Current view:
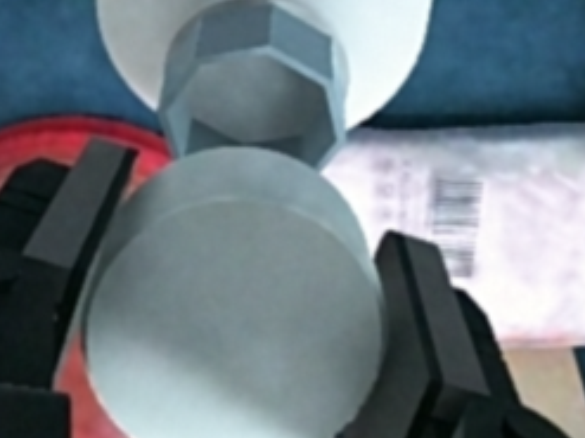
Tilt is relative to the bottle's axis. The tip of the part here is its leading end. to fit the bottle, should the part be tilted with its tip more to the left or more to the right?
right
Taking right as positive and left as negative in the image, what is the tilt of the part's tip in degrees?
-2°
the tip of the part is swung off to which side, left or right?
left
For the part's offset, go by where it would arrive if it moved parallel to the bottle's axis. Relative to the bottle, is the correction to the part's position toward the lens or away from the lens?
Toward the lens
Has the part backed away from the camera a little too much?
Yes
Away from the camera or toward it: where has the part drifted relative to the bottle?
Away from it
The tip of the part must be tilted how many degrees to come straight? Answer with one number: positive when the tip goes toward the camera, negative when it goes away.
+19°
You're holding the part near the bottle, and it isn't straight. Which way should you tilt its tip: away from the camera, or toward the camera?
toward
